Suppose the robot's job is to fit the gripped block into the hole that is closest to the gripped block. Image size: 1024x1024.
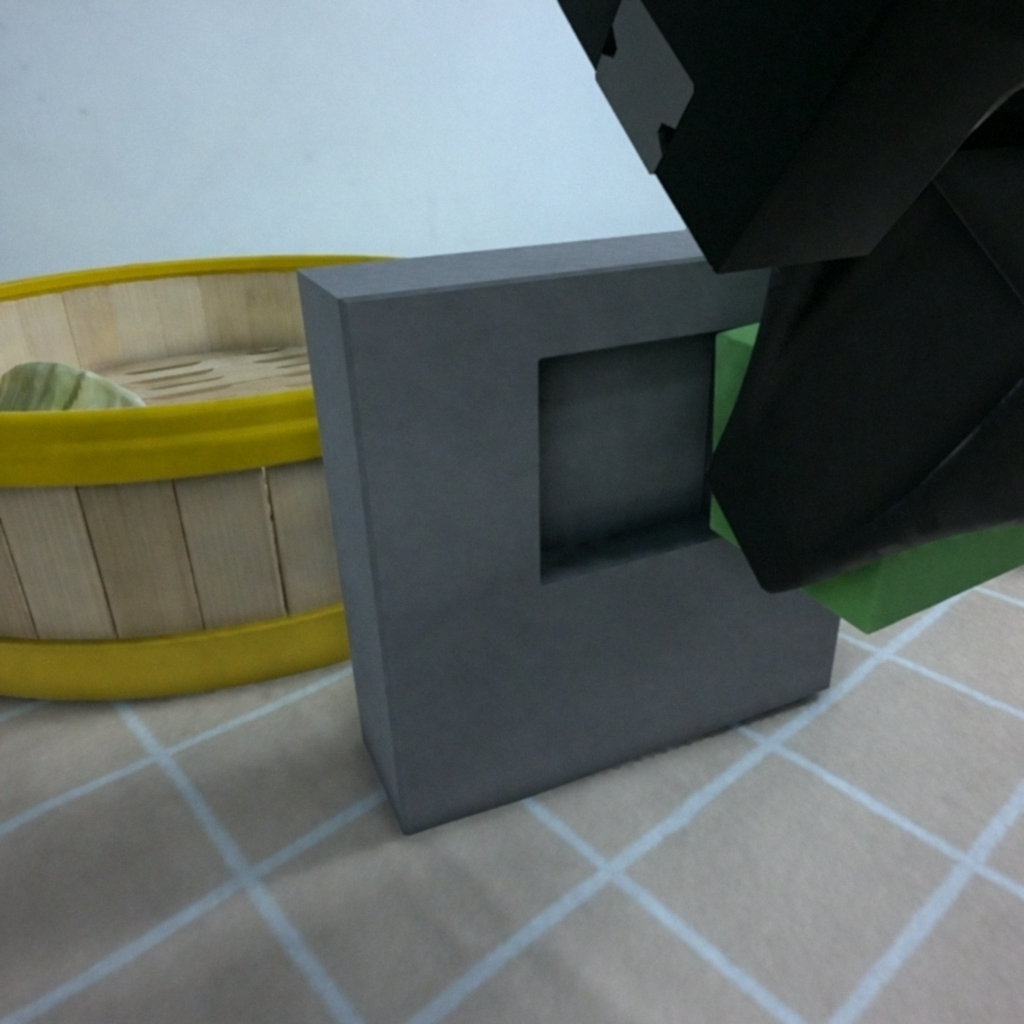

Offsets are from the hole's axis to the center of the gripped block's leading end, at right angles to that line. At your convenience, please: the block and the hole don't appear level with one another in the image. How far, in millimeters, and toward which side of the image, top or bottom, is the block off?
Toward the top, 17.4 mm
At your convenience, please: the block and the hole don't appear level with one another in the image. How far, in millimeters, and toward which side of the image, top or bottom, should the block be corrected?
Toward the bottom, 17.4 mm
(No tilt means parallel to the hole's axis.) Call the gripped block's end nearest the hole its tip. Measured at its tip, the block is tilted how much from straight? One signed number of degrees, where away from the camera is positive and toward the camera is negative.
-2.0°
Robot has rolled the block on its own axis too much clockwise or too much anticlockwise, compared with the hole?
anticlockwise
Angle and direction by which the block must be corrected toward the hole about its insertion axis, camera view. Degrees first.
5.3° clockwise
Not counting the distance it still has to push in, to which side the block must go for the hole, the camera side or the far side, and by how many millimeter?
To the camera side, 16.9 mm.
